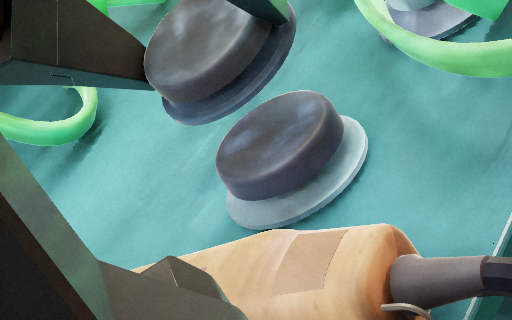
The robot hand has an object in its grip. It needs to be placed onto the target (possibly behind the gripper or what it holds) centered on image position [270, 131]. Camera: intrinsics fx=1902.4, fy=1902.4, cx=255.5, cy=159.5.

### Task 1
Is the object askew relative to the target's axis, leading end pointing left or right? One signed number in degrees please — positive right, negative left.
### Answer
9
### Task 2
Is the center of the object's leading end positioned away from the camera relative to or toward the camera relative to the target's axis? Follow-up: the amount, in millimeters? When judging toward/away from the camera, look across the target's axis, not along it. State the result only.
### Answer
Away, 3.9 mm
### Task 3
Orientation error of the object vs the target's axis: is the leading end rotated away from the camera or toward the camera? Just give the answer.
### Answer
Away
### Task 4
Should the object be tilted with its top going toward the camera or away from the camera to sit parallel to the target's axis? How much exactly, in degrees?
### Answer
Away, 4°
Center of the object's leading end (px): (231, 61)
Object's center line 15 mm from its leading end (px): (204, 34)
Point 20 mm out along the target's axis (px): (241, 89)
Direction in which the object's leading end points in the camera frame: [0.59, 0.59, 0.55]
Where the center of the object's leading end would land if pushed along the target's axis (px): (272, 123)
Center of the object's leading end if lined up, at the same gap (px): (228, 69)
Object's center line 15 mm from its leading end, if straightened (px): (209, 28)
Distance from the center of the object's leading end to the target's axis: 4.5 mm
